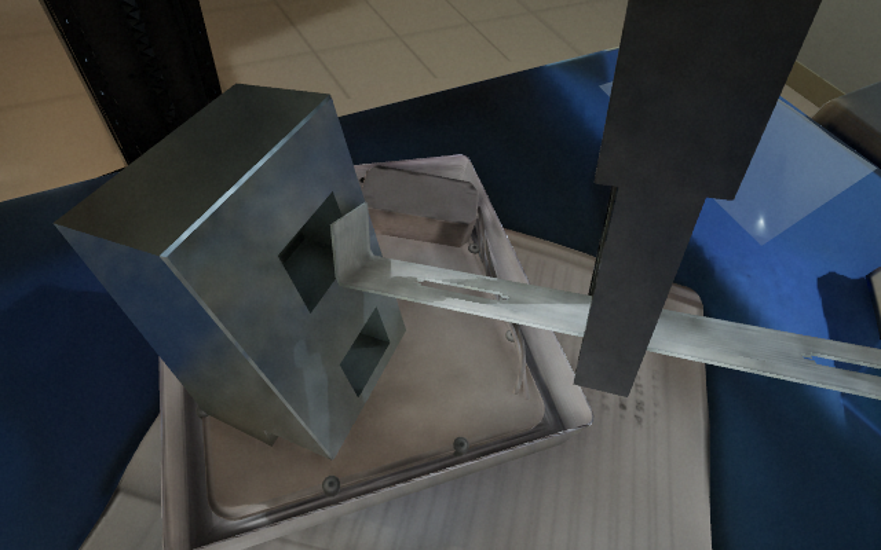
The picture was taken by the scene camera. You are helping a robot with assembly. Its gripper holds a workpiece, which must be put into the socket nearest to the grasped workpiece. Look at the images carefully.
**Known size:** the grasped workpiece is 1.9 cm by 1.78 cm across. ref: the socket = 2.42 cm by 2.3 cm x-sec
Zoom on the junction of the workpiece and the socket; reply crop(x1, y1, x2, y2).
crop(180, 50, 540, 410)
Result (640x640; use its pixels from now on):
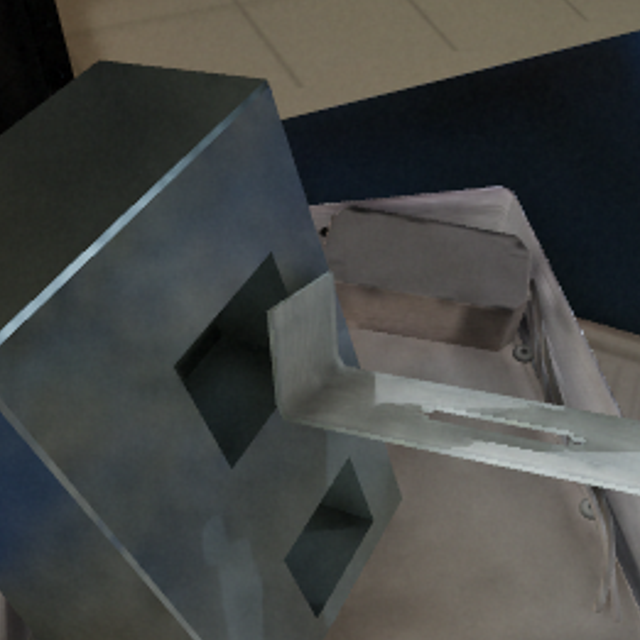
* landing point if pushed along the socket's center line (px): (290, 339)
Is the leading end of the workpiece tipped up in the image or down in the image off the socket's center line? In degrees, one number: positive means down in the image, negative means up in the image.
3.4
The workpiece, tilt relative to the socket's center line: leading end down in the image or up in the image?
down
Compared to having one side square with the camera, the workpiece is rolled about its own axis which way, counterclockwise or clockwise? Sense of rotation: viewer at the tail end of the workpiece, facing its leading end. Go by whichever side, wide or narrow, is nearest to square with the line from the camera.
counterclockwise
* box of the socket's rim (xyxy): [173, 251, 312, 469]
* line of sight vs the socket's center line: 55.0°
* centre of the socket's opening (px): (251, 362)
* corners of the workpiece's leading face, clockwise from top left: (266, 311), (329, 270), (335, 368), (277, 418)
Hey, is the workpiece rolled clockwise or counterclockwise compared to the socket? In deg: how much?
22.3° clockwise
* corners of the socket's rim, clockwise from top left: (271, 251), (312, 358), (231, 469), (173, 366)
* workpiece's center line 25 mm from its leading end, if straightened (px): (446, 377)
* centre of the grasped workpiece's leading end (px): (304, 342)
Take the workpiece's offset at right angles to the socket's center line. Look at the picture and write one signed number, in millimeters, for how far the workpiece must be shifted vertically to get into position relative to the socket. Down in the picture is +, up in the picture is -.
+4.9 mm
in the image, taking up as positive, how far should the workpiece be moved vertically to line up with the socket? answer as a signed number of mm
-4.9 mm
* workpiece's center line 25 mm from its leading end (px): (452, 368)
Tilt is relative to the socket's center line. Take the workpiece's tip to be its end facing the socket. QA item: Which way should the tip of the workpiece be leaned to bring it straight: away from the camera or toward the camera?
The tip should be leaned 3.7° away from the camera.
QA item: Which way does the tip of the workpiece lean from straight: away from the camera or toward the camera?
The tip leans 3.7° toward the camera.
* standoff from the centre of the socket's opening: 2.6 mm
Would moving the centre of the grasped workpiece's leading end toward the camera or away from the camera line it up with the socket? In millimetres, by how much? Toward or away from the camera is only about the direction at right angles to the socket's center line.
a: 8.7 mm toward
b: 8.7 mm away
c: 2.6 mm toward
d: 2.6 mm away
a
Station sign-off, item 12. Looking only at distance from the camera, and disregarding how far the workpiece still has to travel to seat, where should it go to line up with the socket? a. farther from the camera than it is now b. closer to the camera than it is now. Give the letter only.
b
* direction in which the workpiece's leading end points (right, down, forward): [-0.94, -0.18, 0.29]
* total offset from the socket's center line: 10.0 mm
